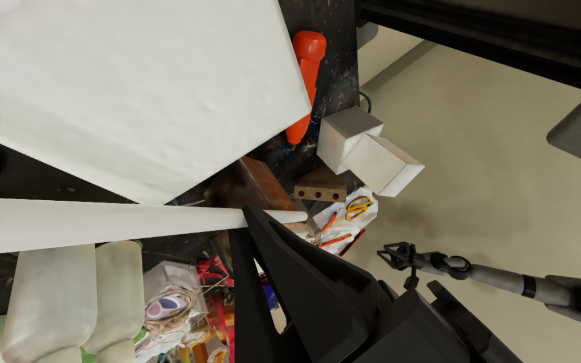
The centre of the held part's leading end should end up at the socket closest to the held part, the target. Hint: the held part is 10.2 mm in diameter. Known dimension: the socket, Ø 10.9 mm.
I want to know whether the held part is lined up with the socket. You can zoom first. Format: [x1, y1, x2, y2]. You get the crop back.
[260, 180, 360, 280]
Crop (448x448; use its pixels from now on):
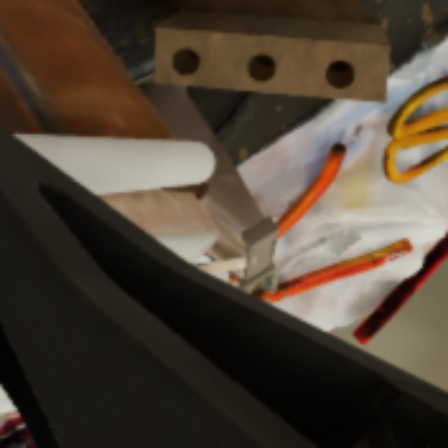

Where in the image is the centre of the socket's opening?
(261, 68)

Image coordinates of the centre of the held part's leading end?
(195, 162)

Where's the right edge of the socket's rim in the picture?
(276, 68)

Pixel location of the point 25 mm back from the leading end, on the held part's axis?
(163, 163)

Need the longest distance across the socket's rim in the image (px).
29

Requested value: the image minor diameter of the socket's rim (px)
27

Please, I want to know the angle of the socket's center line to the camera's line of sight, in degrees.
10.4

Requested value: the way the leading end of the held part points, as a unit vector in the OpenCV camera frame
[0.34, 0.15, 0.93]

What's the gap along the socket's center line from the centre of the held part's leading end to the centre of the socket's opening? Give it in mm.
Can't tell exactly from nearly end-on: roughly 120 to 158 mm. A side view would settle it.

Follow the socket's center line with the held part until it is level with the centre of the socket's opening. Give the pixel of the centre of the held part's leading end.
(247, 69)

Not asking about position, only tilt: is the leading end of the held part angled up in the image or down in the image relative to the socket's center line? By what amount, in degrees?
13.9° down

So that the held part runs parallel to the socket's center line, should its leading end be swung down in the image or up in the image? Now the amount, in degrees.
13.9° up

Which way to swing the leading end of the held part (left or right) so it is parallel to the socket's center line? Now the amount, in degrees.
8.5° left

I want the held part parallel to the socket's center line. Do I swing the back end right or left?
Right

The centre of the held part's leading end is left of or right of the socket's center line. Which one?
Left

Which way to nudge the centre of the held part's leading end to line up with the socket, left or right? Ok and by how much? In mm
5.5 mm right
